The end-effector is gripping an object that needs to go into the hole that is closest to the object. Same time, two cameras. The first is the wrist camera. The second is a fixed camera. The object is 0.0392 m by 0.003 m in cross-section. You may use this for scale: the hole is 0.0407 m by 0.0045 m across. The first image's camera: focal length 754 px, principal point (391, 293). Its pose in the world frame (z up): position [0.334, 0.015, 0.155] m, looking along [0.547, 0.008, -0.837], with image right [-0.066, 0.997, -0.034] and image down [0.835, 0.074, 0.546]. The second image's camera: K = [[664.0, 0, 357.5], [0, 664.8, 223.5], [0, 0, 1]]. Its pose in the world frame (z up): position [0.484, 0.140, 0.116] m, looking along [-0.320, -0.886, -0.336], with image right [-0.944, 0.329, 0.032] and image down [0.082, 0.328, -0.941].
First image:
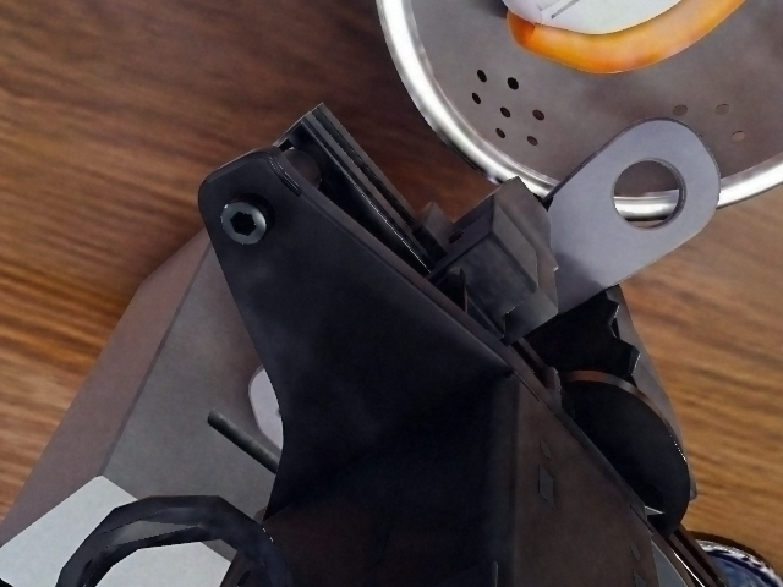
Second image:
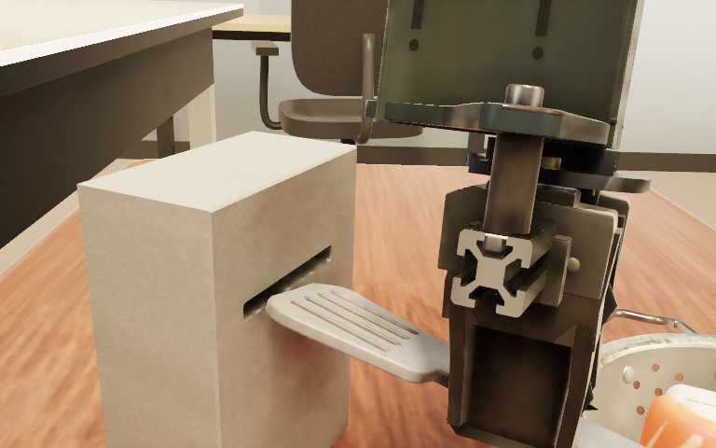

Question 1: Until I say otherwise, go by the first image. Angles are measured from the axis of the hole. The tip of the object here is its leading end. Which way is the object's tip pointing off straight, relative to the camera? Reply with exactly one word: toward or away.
toward
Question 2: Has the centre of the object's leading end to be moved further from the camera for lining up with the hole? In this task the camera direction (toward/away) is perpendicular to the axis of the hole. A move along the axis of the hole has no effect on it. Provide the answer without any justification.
No
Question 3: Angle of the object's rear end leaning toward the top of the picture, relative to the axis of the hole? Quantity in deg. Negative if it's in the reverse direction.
+5
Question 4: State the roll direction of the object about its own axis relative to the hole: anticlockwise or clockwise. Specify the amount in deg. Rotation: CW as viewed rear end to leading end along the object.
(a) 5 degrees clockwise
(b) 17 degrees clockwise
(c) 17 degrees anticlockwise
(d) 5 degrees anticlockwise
b
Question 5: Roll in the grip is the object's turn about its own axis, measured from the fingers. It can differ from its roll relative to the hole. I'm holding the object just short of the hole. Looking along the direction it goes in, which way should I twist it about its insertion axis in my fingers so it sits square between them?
Counterclockwise
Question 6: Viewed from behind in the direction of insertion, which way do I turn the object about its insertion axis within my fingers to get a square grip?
Anticlockwise
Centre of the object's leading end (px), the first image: (292, 464)
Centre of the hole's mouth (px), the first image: (285, 472)
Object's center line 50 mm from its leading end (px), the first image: (486, 314)
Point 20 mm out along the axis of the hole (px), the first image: (358, 425)
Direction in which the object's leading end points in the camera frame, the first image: [-0.77, 0.62, 0.18]
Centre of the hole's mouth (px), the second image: (292, 279)
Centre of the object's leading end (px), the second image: (292, 291)
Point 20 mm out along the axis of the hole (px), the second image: (367, 297)
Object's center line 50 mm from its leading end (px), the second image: (482, 389)
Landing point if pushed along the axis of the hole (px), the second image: (290, 291)
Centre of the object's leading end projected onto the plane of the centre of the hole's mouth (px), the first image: (290, 465)
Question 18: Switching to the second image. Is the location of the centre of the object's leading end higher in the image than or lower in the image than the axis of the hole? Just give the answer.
Lower
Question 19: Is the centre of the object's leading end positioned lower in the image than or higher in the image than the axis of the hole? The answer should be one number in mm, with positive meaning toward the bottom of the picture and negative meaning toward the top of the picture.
+2.8
